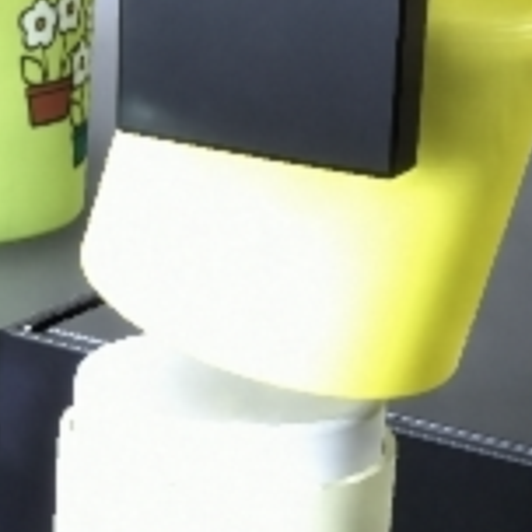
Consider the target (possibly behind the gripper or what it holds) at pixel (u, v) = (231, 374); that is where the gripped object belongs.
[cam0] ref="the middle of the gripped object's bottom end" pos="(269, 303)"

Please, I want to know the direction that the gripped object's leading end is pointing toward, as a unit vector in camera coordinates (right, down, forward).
[-0.25, 0.87, 0.41]
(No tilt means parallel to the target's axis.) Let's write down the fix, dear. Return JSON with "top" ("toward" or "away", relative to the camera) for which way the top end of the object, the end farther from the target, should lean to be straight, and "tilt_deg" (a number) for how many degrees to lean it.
{"top": "away", "tilt_deg": 5}
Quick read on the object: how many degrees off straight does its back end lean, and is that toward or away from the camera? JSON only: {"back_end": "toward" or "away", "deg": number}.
{"back_end": "toward", "deg": 5}
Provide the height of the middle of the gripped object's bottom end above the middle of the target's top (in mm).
6.3 mm
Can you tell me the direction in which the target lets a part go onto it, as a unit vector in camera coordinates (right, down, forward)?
[-0.04, 0.95, 0.32]
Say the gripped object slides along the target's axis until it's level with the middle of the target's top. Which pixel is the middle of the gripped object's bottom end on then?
(264, 380)
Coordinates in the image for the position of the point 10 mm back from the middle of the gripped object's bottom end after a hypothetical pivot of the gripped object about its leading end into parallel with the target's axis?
(278, 180)
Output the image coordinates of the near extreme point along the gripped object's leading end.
(261, 382)
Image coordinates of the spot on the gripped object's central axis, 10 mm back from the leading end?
(306, 189)
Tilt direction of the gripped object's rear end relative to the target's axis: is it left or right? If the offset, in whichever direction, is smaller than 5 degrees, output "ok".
right
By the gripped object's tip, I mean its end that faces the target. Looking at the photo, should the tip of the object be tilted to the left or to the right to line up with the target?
To the right.
